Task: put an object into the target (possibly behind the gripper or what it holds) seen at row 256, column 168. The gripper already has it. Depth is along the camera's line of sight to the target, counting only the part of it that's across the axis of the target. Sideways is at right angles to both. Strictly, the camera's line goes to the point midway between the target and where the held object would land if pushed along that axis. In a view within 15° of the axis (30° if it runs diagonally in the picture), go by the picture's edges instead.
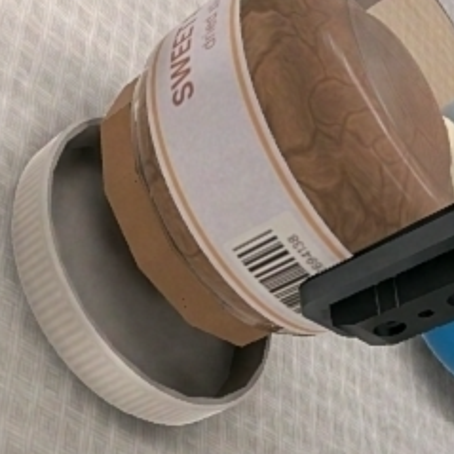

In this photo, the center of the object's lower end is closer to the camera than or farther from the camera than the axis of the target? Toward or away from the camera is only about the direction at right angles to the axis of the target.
farther
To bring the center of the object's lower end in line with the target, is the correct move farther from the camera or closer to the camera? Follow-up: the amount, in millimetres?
17 mm closer
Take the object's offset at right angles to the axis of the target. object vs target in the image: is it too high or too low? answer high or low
high
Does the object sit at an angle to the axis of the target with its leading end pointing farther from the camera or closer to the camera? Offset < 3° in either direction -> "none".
none
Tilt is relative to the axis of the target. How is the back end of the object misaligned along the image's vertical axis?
Tilted down
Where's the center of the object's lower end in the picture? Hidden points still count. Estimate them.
[201, 211]
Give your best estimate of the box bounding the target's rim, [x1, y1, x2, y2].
[51, 124, 268, 398]
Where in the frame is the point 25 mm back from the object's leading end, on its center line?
[281, 164]
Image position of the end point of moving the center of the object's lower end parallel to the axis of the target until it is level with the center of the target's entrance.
[189, 219]
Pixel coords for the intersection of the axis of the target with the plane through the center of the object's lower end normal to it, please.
[181, 248]
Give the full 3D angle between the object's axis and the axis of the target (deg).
3
